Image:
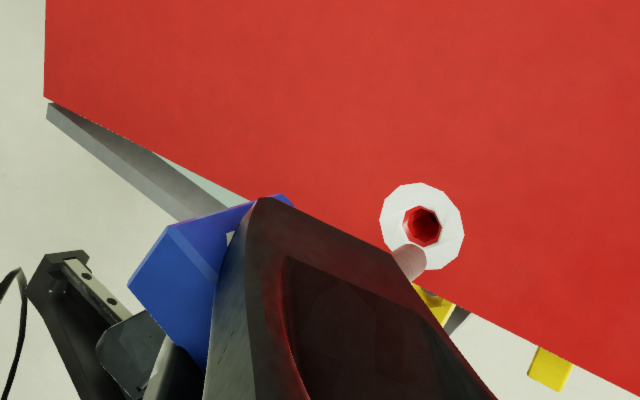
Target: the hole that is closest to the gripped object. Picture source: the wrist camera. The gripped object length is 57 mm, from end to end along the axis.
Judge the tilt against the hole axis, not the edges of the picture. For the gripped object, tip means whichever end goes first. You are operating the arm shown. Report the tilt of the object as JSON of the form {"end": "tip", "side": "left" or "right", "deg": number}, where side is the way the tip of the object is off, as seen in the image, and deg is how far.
{"end": "tip", "side": "left", "deg": 5.7}
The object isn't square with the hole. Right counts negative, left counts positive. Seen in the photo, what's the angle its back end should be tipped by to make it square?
5.7°
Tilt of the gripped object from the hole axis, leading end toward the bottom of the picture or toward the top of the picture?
down
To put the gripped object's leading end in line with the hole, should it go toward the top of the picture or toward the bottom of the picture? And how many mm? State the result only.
4.4 mm down
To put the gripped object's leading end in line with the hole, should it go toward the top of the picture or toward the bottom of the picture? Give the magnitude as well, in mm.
4.4 mm down
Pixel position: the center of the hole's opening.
(420, 227)
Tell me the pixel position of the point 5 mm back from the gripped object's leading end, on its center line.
(410, 260)
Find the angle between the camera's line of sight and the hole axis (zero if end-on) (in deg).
30.5
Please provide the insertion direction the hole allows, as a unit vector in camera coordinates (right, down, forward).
[0.55, -0.25, 0.80]
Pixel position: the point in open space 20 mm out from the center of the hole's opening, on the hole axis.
(377, 255)
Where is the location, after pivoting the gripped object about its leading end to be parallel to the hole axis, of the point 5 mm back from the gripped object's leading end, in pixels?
(407, 262)
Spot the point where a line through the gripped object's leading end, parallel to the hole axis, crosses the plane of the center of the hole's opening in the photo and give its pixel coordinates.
(468, 217)
